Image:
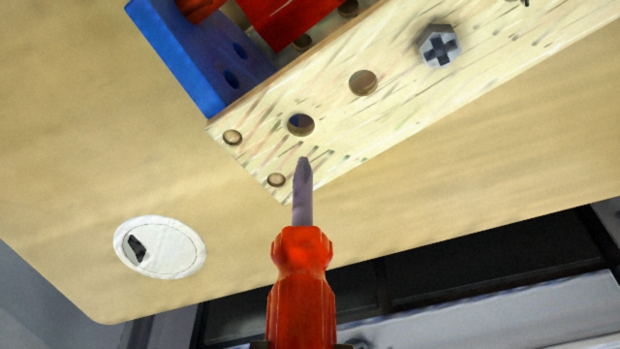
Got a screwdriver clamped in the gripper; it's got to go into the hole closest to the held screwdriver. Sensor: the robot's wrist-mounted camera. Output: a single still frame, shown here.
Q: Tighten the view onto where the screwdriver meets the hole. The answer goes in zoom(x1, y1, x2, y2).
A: zoom(250, 70, 370, 190)
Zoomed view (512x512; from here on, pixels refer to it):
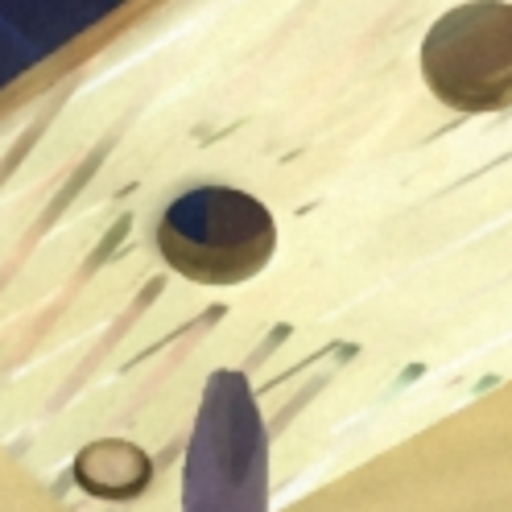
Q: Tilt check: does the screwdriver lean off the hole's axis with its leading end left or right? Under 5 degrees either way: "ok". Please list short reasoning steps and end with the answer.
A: Leading end at (227, 380)
20 mm back along its center line: (225, 496)
If it were straight, that would be at (224, 488)
The difference has a component of 0.8 px right
At about 9.02 px/mm, that's 0.8 / 9.02 = 0.1 mm
Its tail end leans asin(0.1 / 20) = 0° that way
Answer: ok
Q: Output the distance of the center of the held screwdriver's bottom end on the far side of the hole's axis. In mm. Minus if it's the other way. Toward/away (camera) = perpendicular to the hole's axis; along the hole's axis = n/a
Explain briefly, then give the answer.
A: Leading end at (227, 380), hole at (218, 237)
Gap along the axis ≈ 24.4 mm
Pushed straight in, it lands at (230, 265)
Its miss has a component of 27.7 px to the far side
Scale that way ≈ 6.64 px/mm
Offset = 27.7 / 6.64 = 4.2 mm
Answer: 4.2
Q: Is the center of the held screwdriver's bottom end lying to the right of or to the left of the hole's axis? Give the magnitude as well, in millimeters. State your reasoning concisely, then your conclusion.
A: Leading end at (227, 380), hole at (218, 237)
Gap along the axis ≈ 24.4 mm
Pushed straight in, it lands at (230, 265)
Its miss has a component of 13.2 px right
Scale that way ≈ 7.9 px/mm
Offset = 13.2 / 7.9 = 1.7 mm
Answer: 1.7 mm right
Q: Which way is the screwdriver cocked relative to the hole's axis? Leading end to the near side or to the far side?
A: Near side
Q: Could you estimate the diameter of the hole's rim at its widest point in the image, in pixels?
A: 117
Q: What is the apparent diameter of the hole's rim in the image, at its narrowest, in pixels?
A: 98
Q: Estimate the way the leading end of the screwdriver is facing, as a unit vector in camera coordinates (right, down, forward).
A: [0.00, -0.67, 0.74]
